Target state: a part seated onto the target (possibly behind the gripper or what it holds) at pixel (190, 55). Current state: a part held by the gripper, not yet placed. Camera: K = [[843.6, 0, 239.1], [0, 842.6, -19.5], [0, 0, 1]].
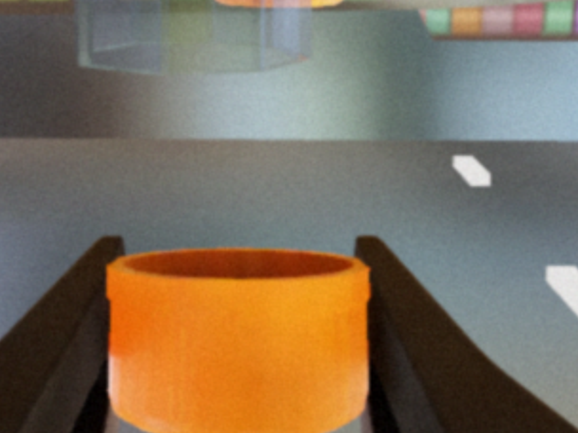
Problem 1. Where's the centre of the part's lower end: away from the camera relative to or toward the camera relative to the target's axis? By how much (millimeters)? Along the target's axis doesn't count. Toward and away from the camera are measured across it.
8 mm away
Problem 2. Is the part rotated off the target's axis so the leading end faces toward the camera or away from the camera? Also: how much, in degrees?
15° away
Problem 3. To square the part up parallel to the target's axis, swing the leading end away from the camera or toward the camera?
toward
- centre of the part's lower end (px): (238, 262)
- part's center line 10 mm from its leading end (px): (238, 350)
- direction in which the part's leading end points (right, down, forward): [0.00, -0.98, 0.20]
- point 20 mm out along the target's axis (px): (189, 235)
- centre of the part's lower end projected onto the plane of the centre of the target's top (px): (239, 45)
